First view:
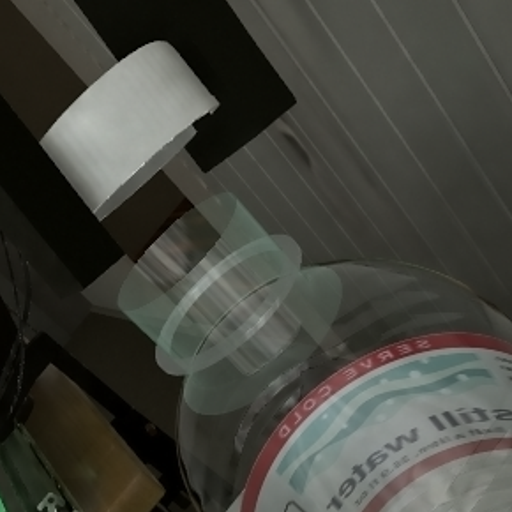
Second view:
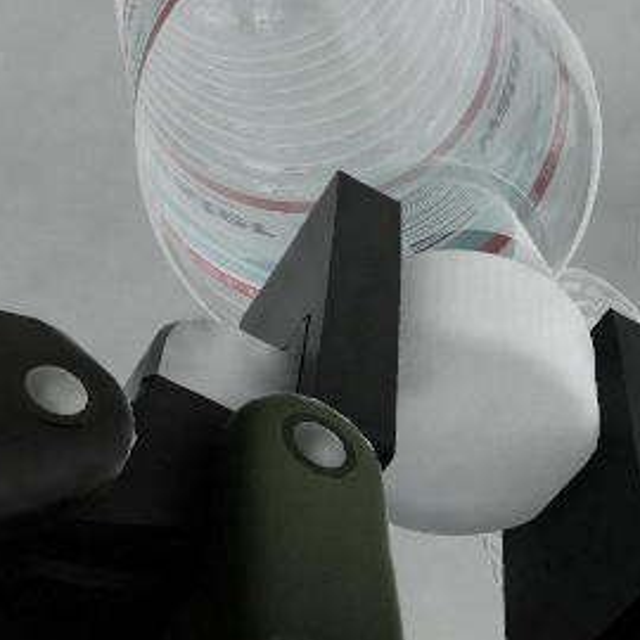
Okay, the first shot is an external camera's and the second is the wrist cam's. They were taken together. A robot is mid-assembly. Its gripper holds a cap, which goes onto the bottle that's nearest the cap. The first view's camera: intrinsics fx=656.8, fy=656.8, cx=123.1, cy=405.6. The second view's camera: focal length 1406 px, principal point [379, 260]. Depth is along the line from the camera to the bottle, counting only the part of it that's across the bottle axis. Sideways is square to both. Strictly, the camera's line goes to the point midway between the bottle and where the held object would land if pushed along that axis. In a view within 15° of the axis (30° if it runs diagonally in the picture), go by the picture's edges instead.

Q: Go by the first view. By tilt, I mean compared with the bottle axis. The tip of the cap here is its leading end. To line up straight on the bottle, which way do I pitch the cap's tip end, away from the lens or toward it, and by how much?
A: Away from the lens, 15°

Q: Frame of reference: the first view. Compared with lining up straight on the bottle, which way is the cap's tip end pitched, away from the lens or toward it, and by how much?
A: Toward the lens, 15°

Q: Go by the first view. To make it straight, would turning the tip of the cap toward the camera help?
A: No

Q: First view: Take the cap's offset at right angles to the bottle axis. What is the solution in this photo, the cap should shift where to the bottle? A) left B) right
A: A

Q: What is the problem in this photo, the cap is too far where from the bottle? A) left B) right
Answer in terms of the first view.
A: B

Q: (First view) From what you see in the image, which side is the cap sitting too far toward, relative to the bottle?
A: The right
